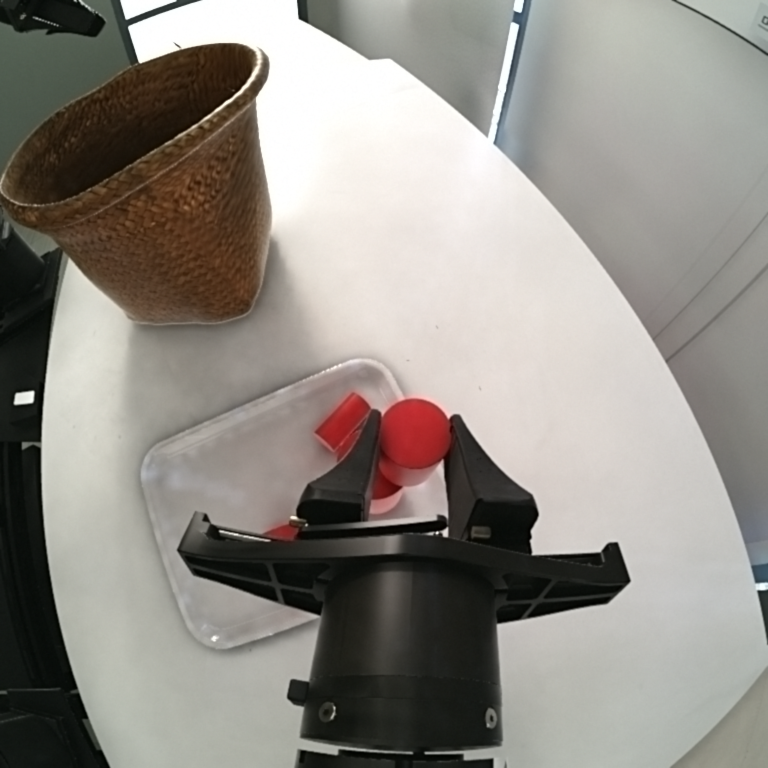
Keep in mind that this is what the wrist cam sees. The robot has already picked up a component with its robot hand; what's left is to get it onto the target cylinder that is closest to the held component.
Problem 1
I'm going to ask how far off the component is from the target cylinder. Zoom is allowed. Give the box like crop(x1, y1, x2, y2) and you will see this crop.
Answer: crop(270, 370, 510, 610)
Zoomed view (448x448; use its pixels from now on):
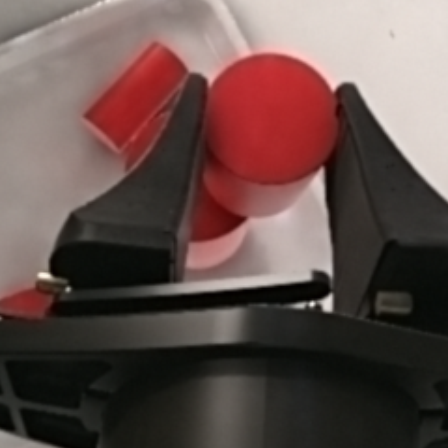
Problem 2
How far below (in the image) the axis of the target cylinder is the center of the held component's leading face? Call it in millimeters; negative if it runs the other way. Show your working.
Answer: Leading end at (256, 163), target cylinder at (194, 172)
Gap along the axis ≈ 4.5 mm
Pushed straight on, it lands at (255, 167)
Its miss has a component of 5.7 px up in the image
Scale that way ≈ 3.03 px/mm
Offset = 5.7 / 3.03 = 1.9 mm
Answer: -1.9
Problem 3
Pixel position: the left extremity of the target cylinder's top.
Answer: (123, 171)
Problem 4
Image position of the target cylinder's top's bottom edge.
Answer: (194, 242)
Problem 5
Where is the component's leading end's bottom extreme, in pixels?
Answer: (257, 218)
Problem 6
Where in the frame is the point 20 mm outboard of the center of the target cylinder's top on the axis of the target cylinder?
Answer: (194, 156)
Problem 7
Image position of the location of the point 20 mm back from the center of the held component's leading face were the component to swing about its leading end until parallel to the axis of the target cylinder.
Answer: (262, 146)
